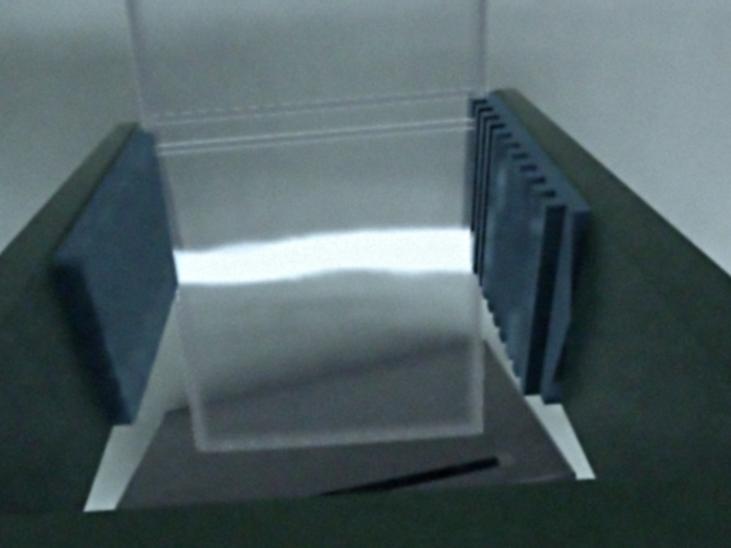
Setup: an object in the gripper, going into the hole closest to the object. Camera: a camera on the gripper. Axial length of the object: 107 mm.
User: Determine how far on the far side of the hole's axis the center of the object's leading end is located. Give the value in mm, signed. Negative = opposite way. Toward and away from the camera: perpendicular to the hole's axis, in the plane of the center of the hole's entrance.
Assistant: 6.6

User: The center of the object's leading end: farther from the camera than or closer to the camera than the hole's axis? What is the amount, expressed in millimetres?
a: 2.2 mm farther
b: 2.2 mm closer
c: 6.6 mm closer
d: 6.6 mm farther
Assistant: d

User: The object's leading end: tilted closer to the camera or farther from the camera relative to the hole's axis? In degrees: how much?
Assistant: 2.2 degrees farther

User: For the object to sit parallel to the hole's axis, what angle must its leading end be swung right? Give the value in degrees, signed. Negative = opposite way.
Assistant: 9.4

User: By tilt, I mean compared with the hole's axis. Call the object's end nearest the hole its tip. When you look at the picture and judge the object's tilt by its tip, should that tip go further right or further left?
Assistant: The tip should go further right.

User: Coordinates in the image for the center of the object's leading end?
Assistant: (338, 443)

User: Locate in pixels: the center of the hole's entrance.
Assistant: (348, 493)

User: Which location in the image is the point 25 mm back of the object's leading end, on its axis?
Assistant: (328, 308)

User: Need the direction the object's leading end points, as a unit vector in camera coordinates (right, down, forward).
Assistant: [0.08, 0.91, 0.42]

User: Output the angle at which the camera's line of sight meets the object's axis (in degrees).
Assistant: 62.4

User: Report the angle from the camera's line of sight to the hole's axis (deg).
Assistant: 60.0

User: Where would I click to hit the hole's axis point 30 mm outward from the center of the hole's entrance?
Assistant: (305, 333)

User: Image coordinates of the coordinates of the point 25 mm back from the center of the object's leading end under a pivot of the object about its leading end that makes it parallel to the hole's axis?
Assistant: (303, 311)

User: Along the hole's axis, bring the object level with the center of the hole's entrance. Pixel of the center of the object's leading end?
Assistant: (347, 475)
